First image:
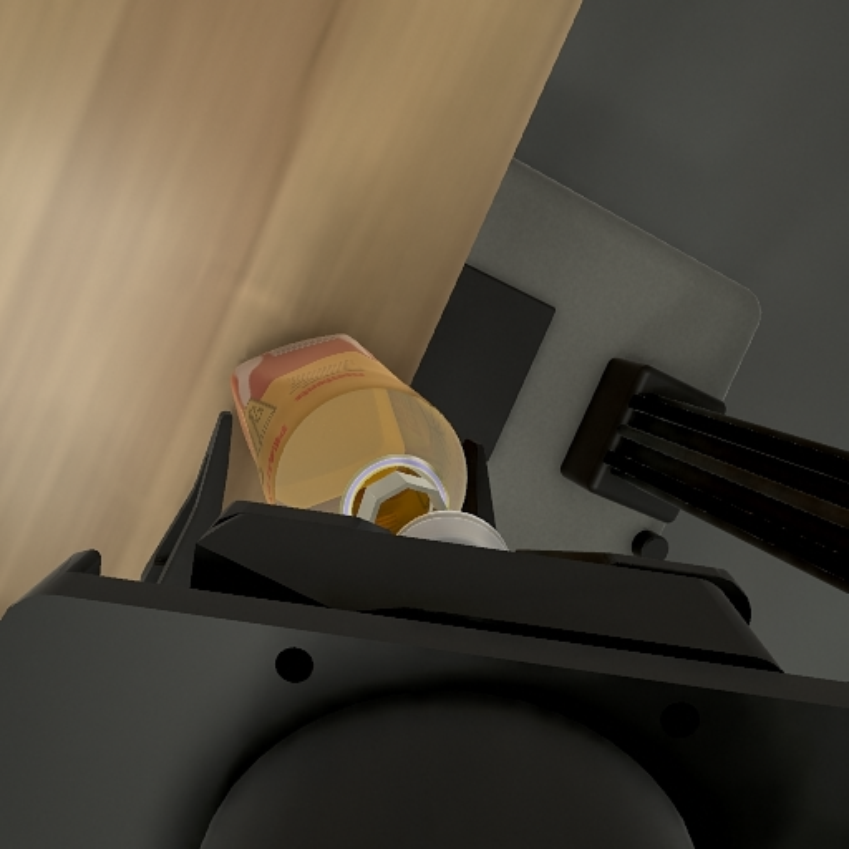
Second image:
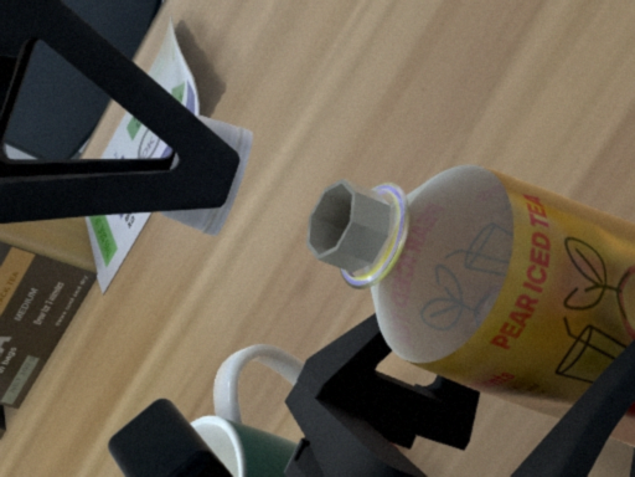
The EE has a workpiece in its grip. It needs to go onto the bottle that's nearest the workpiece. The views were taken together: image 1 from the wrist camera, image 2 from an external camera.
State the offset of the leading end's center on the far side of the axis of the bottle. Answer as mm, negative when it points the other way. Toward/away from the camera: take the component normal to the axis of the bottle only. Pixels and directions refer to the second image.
-0.3

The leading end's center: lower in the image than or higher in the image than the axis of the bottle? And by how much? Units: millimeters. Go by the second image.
lower, 0.7 mm

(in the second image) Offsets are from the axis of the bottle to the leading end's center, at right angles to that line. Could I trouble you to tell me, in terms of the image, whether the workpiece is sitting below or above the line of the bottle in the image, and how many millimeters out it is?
Below, 0.7 mm

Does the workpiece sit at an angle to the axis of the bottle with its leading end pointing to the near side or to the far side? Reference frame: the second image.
near side

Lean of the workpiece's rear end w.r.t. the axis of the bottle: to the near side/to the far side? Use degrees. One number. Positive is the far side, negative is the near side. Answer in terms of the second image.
18
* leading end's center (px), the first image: (448, 571)
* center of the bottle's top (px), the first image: (409, 525)
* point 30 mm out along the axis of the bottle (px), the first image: (444, 565)
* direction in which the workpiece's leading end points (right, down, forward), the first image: [0.03, -0.21, 0.98]
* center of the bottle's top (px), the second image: (330, 218)
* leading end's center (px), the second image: (232, 183)
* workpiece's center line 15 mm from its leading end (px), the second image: (180, 165)
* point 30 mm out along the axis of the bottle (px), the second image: (240, 183)
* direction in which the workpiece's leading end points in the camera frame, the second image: [0.92, 0.32, 0.20]
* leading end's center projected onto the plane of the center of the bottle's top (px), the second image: (329, 221)
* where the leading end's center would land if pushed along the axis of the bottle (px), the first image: (410, 528)

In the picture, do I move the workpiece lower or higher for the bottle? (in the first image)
Move it higher in the picture.

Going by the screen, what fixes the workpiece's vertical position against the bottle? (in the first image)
Bring it higher

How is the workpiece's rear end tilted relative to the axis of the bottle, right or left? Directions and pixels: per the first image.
left

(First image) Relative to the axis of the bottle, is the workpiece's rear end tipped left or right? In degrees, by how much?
left, 18°
